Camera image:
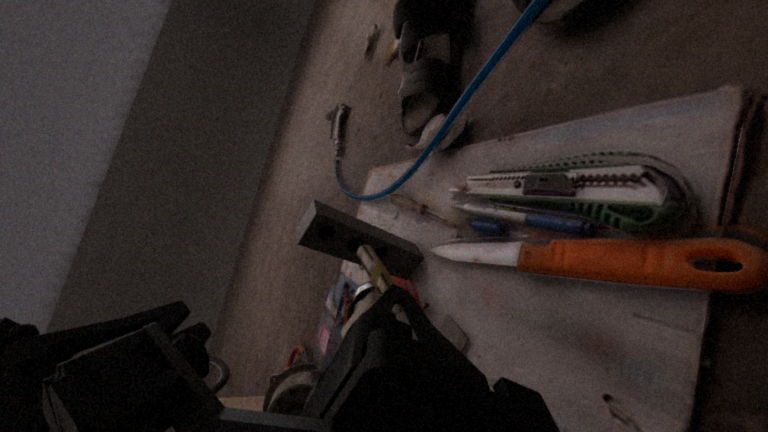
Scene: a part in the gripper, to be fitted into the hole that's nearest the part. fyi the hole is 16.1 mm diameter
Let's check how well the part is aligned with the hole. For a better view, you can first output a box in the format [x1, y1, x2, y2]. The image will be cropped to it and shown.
[310, 210, 410, 310]
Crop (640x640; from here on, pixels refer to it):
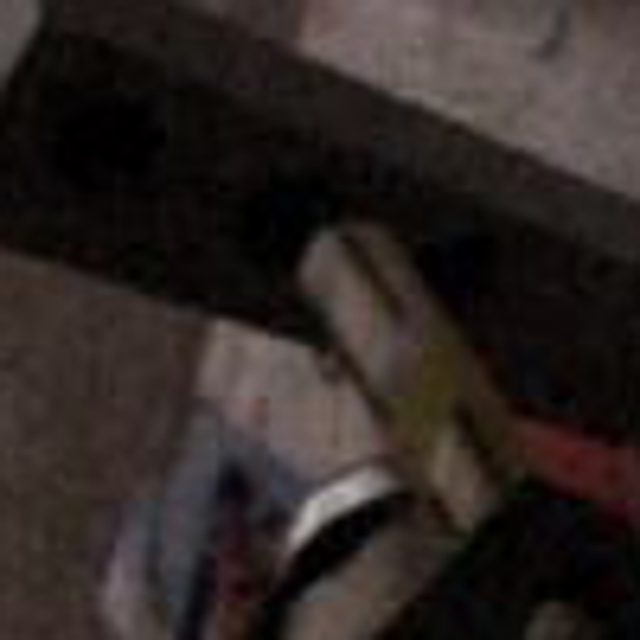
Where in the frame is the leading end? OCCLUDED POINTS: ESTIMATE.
(332, 240)
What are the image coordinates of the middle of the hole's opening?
(290, 218)
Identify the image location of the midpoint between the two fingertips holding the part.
(543, 546)
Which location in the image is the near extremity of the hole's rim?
(273, 176)
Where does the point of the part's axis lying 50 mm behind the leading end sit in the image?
(502, 511)
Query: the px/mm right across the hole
7.0
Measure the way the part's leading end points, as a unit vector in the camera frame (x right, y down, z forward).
[-0.45, -0.53, 0.72]
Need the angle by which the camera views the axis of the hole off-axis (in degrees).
37.8 deg
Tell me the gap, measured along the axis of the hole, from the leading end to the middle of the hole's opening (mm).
14 mm
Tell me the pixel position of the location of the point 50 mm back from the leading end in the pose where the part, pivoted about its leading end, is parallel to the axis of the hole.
(441, 503)
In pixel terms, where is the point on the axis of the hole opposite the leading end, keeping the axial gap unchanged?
(313, 277)
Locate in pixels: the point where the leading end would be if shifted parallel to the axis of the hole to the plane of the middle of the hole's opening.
(308, 182)
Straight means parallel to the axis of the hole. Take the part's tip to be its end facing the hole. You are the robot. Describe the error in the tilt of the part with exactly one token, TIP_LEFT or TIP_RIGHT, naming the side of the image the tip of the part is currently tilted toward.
TIP_LEFT
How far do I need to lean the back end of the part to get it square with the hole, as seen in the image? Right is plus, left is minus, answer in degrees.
-6.9°
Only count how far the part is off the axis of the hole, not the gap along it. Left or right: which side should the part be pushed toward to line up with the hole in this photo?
left
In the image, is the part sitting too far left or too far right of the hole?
Right
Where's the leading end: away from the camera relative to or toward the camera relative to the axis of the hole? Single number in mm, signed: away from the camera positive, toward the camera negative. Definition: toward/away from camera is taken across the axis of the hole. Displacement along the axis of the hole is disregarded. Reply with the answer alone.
-5
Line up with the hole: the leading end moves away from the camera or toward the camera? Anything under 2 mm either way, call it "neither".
Away
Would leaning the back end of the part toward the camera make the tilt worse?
No
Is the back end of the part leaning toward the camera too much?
No
